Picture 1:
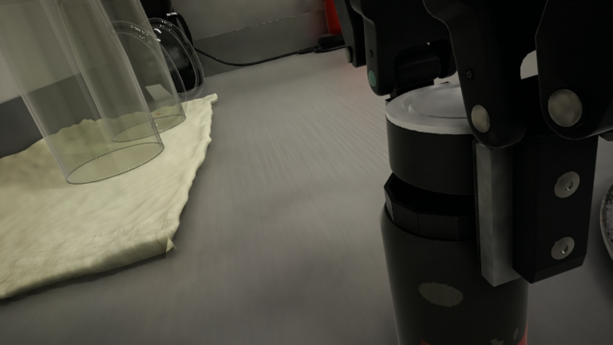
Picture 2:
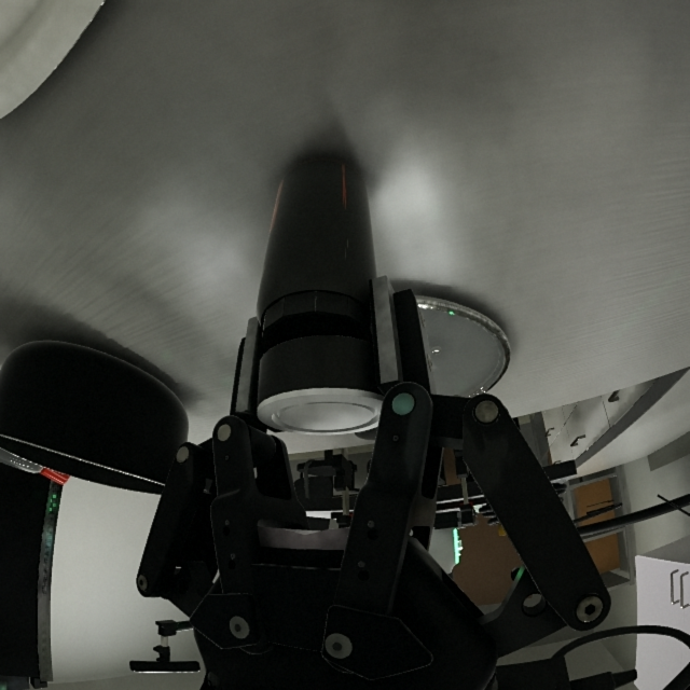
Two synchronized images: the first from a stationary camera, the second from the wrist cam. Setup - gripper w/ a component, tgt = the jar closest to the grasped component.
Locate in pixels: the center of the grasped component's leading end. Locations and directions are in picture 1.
(465, 158)
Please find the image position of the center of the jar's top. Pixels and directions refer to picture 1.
(448, 181)
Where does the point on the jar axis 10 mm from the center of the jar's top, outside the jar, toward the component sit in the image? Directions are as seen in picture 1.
(446, 148)
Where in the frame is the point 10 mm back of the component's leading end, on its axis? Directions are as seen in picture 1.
(466, 124)
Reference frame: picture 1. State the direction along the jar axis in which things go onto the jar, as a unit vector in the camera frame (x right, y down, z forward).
[0.21, 0.89, 0.41]
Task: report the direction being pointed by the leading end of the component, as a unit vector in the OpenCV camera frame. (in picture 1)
[0.16, 0.90, 0.41]
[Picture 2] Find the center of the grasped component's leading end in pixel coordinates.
(325, 367)
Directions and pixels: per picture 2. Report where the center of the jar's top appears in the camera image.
(317, 345)
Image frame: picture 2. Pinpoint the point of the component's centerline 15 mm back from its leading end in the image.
(326, 413)
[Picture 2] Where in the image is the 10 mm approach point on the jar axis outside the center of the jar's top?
(316, 373)
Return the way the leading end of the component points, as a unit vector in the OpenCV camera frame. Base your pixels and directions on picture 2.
[-0.04, -0.88, 0.48]
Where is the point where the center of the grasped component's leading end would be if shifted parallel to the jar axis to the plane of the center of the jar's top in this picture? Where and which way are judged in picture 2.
(325, 353)
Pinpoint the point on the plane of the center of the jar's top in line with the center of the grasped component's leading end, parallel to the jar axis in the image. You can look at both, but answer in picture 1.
(466, 175)
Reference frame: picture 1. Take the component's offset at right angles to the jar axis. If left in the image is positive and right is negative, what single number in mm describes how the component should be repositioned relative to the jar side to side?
+5 mm
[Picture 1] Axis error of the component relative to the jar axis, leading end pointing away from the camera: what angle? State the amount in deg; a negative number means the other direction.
-1
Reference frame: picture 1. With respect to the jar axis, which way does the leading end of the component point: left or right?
Left
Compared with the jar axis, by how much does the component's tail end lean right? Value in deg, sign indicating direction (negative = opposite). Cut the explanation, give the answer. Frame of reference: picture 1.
3
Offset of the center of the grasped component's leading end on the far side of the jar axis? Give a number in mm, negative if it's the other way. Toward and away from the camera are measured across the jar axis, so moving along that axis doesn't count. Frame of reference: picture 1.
3
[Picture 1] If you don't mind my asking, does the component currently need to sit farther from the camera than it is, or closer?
closer
